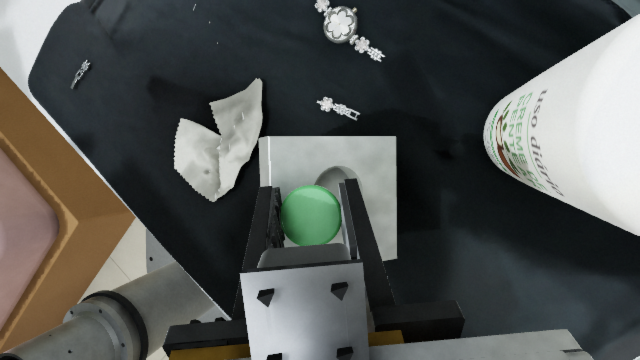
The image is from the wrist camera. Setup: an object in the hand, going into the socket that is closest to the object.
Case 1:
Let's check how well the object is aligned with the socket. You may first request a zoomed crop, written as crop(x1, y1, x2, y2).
crop(190, 100, 380, 290)
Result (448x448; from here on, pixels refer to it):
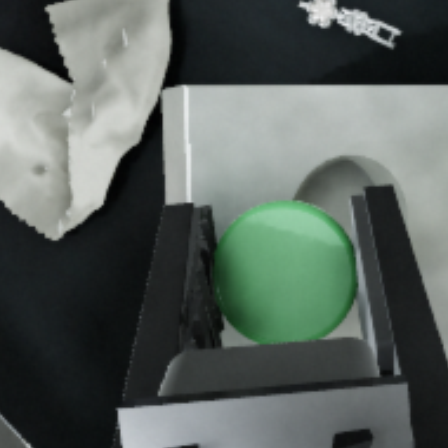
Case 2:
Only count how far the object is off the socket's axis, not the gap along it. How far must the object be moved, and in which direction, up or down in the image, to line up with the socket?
15.3 mm up
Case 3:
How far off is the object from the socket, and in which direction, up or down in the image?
15.3 mm down
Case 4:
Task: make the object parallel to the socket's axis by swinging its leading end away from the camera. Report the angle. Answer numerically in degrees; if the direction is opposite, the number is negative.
-24.7
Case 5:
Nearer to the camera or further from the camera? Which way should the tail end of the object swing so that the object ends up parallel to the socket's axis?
Further
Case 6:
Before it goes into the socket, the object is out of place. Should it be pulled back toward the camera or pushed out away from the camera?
Pushed out
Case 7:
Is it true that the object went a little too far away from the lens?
No
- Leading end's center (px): [288, 265]
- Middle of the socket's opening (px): [350, 220]
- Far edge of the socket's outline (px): [405, 237]
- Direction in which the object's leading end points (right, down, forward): [0.01, 0.02, 1.00]
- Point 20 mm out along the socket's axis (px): [387, 228]
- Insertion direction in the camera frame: [-0.40, -0.06, 0.91]
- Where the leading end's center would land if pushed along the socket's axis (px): [273, 259]
